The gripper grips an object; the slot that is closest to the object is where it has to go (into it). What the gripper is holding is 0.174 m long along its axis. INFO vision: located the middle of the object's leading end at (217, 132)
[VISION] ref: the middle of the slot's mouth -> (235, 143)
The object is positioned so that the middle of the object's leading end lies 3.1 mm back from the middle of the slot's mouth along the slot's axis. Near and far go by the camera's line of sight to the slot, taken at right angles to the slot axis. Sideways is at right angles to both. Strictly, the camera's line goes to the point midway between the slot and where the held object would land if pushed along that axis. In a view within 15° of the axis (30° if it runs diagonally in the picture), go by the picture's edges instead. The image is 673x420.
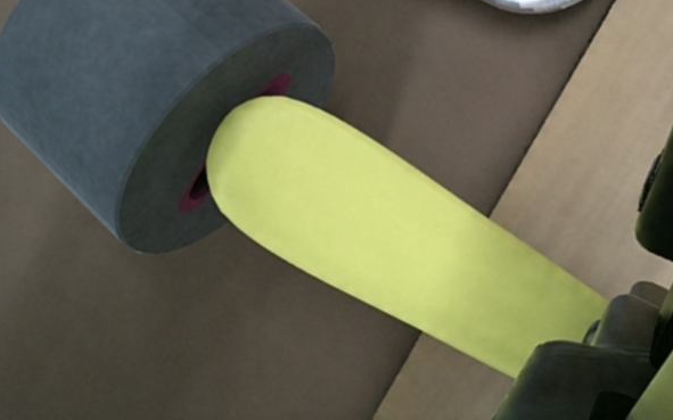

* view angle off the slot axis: 64°
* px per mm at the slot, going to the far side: 2.4
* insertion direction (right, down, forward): [-0.73, -0.57, 0.37]
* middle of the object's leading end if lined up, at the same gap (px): (246, 153)
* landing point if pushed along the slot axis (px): (205, 121)
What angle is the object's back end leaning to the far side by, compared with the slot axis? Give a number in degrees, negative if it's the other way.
-5
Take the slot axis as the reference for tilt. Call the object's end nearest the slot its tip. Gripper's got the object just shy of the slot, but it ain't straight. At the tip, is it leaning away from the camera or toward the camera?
Away
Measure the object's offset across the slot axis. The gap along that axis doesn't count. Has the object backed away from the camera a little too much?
No
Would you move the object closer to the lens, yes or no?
No
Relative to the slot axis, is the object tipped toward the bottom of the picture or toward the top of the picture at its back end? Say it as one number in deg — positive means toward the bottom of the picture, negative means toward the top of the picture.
-9
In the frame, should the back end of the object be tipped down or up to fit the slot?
down
